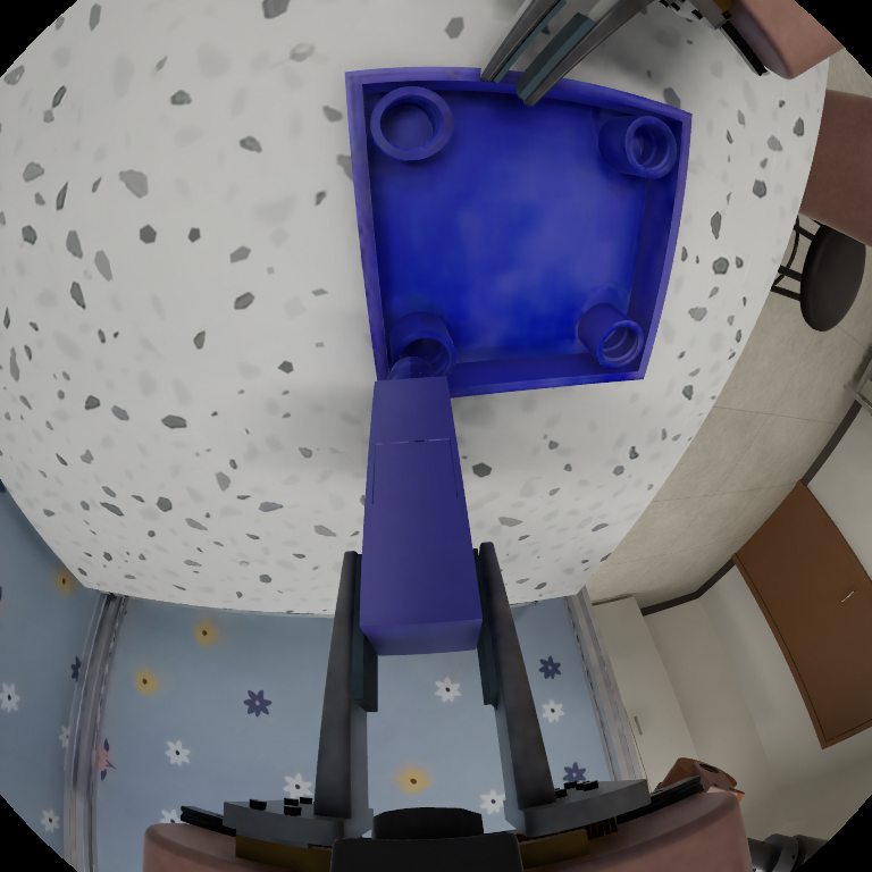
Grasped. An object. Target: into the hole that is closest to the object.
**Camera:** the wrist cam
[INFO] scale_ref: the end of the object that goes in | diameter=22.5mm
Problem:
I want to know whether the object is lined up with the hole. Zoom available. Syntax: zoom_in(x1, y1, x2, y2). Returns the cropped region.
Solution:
zoom_in(320, 270, 550, 500)
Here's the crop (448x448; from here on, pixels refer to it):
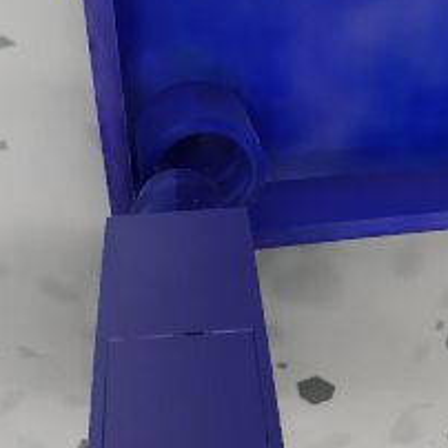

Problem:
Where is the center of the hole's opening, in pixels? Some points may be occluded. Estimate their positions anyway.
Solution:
(204, 175)

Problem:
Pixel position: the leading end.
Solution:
(179, 202)

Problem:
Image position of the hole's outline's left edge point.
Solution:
(155, 186)

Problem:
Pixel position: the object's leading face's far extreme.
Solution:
(187, 234)

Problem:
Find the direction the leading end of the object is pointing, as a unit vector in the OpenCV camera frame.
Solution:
[-0.07, -0.68, 0.73]

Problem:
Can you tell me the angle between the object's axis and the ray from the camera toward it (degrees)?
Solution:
34°

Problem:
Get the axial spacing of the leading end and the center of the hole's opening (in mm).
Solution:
7.6 mm

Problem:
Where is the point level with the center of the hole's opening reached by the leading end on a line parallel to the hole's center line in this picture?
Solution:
(176, 187)

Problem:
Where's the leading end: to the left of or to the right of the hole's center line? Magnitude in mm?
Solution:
Left, 7.5 mm

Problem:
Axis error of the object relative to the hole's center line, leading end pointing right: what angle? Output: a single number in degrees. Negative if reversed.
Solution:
5

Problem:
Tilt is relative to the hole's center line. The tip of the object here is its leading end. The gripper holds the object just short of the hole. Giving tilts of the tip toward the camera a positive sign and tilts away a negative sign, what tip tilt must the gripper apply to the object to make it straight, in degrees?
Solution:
-2°

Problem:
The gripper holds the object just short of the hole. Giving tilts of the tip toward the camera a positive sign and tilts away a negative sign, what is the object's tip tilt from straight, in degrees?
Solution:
+2°
